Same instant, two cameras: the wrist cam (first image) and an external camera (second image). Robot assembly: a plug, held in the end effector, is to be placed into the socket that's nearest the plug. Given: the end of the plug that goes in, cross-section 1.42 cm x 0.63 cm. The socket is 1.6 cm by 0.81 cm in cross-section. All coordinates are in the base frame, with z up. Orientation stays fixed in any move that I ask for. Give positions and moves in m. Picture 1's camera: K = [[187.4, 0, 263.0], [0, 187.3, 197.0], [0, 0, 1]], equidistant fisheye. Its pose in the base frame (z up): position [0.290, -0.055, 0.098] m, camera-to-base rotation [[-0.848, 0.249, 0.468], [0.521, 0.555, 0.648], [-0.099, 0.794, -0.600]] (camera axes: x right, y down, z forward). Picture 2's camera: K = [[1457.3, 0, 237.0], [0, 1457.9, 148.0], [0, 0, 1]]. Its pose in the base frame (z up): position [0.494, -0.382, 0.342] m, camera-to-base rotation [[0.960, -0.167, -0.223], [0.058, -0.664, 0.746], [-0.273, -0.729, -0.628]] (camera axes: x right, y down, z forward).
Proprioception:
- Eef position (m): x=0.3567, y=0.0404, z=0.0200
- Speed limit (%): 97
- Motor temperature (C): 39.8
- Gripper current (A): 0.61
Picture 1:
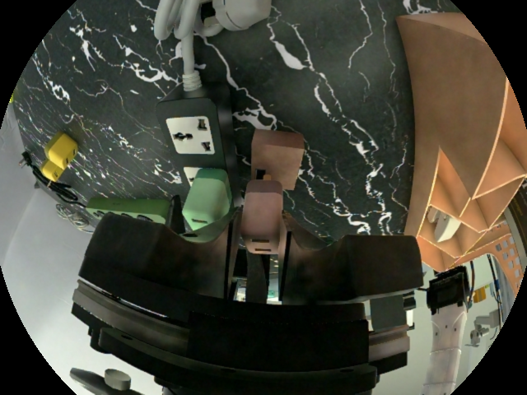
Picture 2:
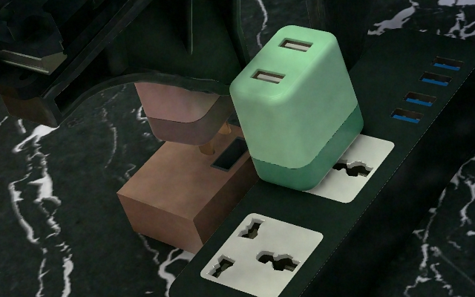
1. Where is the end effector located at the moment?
x=0.3567, y=0.0404, z=0.0200

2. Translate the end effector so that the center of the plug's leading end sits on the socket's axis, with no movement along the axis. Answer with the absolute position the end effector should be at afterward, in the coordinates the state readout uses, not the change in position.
x=0.3626, y=0.0361, z=0.0200
